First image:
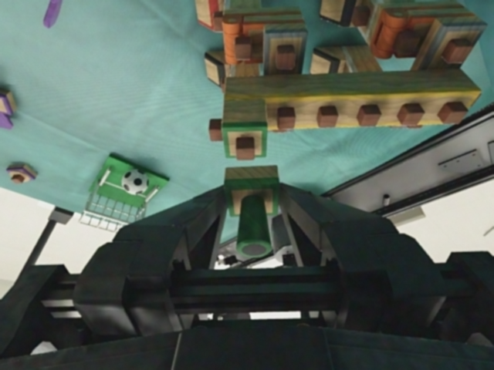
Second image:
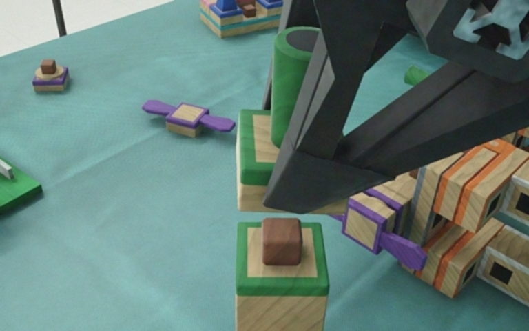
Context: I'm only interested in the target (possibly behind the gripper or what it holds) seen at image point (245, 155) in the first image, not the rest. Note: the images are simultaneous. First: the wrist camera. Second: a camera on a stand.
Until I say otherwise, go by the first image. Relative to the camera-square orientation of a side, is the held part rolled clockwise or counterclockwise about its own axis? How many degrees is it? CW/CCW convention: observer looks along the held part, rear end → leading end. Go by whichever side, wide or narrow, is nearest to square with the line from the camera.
2° counterclockwise
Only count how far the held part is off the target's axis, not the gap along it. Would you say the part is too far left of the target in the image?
No
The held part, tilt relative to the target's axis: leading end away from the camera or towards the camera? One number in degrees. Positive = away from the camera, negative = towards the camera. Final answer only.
+4
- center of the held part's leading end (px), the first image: (252, 182)
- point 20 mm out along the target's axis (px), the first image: (245, 177)
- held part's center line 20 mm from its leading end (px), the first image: (253, 207)
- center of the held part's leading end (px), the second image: (287, 180)
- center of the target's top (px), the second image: (282, 228)
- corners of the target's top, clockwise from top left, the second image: (263, 215), (299, 215), (302, 241), (264, 241)
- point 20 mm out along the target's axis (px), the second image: (285, 182)
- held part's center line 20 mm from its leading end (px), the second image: (296, 127)
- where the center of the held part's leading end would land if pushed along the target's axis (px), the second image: (283, 237)
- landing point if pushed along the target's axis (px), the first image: (251, 154)
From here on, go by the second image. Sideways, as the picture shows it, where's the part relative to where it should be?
Too far right
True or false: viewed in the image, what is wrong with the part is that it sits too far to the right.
True
